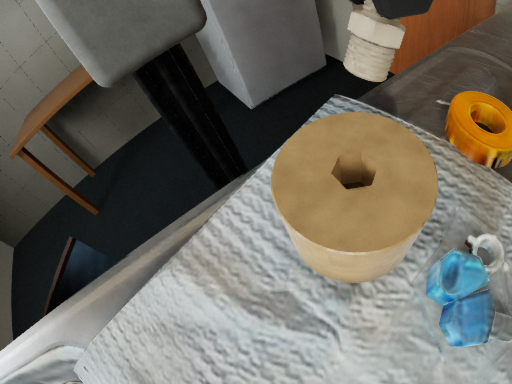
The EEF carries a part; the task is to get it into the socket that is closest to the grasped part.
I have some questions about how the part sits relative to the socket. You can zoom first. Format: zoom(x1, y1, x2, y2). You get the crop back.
zoom(262, 0, 512, 250)
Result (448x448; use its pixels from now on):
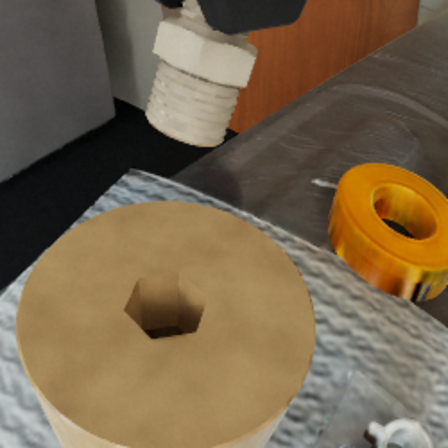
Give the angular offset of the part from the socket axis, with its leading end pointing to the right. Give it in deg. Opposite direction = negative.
-19
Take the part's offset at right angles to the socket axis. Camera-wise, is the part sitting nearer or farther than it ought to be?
farther
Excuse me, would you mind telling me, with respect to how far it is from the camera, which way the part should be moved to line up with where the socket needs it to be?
Nearer the camera
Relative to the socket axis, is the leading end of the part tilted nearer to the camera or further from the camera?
nearer
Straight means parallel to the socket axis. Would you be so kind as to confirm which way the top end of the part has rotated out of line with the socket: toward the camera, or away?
Away
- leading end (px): (183, 128)
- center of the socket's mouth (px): (166, 304)
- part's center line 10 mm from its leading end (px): (200, 73)
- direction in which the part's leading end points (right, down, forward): [-0.07, 0.63, 0.78]
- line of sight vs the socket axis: 36°
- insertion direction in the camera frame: [0.30, 0.52, 0.80]
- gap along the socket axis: 33.9 mm
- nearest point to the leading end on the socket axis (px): (163, 167)
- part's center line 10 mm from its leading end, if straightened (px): (180, 74)
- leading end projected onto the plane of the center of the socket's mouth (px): (184, 263)
